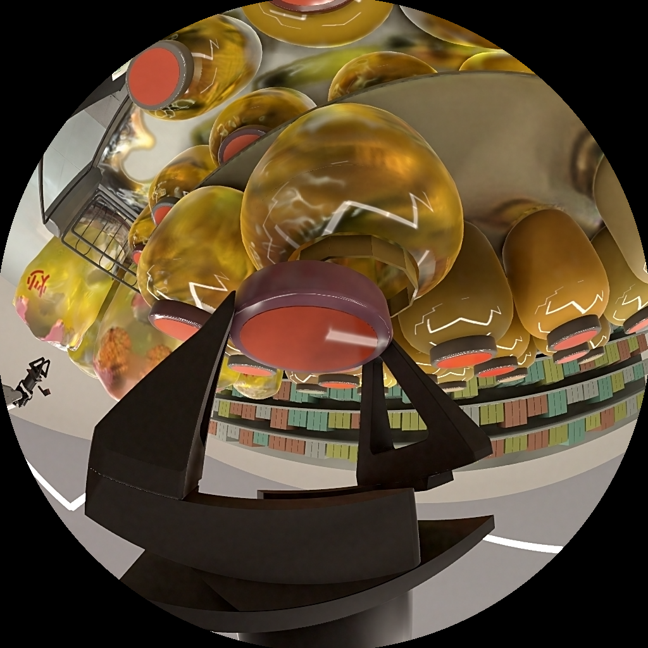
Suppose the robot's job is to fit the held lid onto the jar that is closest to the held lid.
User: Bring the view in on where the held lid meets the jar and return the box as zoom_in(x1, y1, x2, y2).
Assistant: zoom_in(190, 110, 520, 440)
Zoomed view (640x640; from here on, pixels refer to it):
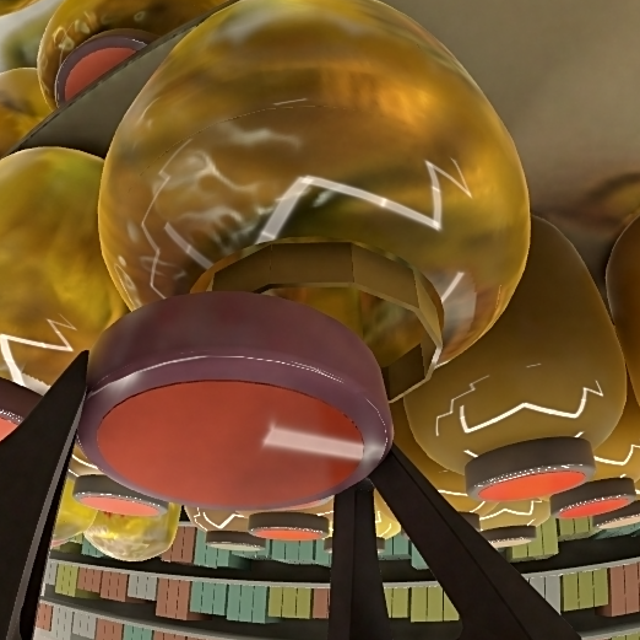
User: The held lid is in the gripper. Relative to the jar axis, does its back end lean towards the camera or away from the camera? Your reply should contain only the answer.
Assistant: towards
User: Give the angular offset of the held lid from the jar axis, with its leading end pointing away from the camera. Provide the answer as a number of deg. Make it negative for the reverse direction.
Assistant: +8
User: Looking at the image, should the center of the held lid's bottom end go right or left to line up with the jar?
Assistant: right
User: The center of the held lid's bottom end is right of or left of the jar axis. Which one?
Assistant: left
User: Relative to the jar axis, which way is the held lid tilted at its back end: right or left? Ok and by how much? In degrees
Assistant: right, 3 degrees
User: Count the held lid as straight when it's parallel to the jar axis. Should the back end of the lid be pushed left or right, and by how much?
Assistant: Left, 3°
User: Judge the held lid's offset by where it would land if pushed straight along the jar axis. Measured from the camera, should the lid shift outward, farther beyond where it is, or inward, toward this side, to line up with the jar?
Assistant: Inward
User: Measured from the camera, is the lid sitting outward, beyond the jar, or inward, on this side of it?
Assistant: Outward
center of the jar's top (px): (316, 363)
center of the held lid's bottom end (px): (232, 404)
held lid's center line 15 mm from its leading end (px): (230, 460)
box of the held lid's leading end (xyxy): [83, 291, 383, 467]
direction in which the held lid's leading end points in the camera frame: [0.00, -0.85, 0.53]
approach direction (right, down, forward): [0.07, -0.91, 0.40]
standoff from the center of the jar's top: 12 mm
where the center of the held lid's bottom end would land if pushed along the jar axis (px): (236, 362)
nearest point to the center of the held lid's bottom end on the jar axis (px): (316, 405)
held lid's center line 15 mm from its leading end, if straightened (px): (226, 463)
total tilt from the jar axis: 9 degrees
